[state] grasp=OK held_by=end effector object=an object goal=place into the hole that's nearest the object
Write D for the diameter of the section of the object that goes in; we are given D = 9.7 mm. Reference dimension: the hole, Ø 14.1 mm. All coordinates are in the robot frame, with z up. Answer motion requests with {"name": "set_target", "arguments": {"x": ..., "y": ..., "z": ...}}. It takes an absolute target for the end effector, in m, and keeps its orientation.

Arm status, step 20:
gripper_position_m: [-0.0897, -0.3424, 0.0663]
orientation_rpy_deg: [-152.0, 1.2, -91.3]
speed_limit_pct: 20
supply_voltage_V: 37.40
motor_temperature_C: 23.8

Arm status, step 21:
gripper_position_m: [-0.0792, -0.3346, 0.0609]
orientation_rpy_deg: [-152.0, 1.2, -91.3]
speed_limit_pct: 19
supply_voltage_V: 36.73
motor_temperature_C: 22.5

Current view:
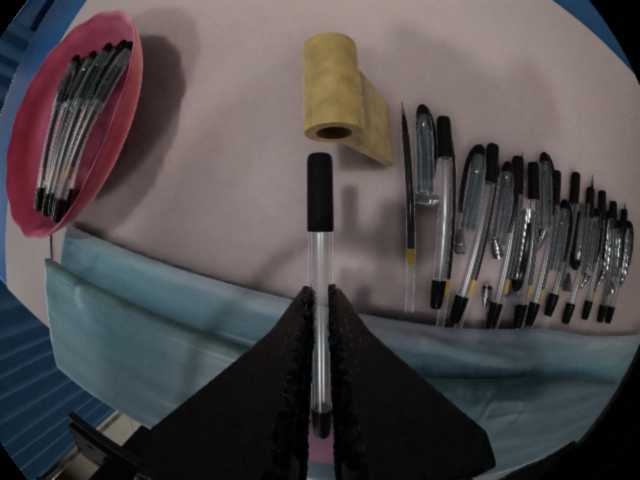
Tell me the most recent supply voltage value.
36.73 V
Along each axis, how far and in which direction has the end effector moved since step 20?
[0.0105, 0.0078, -0.0054]
